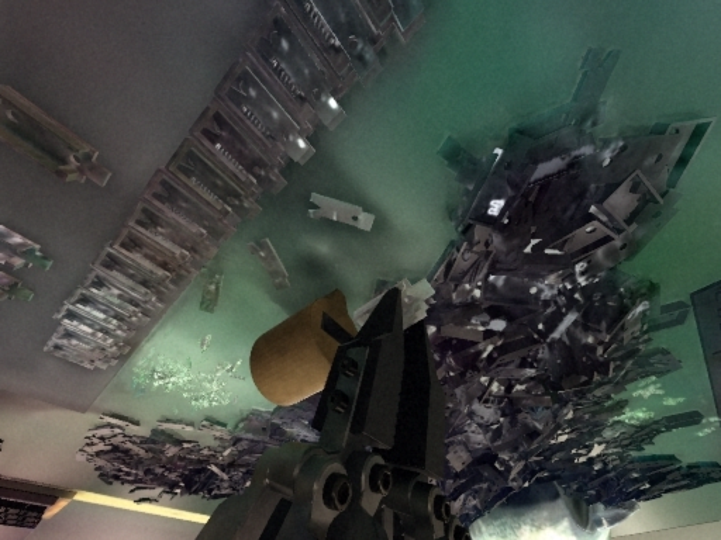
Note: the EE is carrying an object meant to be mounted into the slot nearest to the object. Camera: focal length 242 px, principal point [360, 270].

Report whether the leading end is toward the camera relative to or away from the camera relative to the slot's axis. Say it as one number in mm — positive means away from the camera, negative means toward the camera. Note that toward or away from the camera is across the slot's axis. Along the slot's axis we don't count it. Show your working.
Leading end at [364, 329], slot at [339, 333]
Gap along the axis ≈ 13.6 mm
Pushed straight in, it lands at [342, 341]
Its miss has a component of 0.4 px toward the camera
Scale that way ≈ 1.02 px/mm
Offset = 0.4 / 1.02 = 0.4 mm
Final answer: -0.4

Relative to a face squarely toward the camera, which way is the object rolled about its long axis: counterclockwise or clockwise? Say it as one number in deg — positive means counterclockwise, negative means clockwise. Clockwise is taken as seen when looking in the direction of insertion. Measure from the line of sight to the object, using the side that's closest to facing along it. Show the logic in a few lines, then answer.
Across its leading end, its midline runs from [352, 316] to [375, 341]
Square to the camera, that would run from [354, 312] to [374, 346]
So it's rolled about 29° counterclockwise
Final answer: 29

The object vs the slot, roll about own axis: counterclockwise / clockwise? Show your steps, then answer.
Across its leading end, its midline runs from [352, 316] to [375, 341]
Matched to the slot, that would run from [352, 318] to [375, 339]
So it's rolled about 11° clockwise
Final answer: clockwise

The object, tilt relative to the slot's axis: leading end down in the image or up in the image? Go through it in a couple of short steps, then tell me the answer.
Leading end at [364, 329]
30 mm back along its center line: [416, 296]
If it were straight, that would be at [417, 299]
The difference has a component of 3.3 px up in the image
At about 2.27 px/mm, that's 3.3 / 2.27 = 1.5 mm
Its back end leans asin(1.5 / 30) = 3° that way, so its leading end points down in the image
Final answer: down

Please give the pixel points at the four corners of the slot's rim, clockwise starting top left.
[325, 313], [352, 337], [352, 352], [323, 328]

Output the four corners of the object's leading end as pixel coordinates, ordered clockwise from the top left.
[352, 312], [375, 337], [375, 346], [351, 320]

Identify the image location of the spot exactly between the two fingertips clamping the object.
[405, 299]

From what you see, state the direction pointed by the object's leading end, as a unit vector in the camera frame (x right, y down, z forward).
[-0.79, 0.56, 0.27]

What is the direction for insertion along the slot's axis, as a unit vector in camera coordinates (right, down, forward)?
[-0.79, 0.52, 0.32]
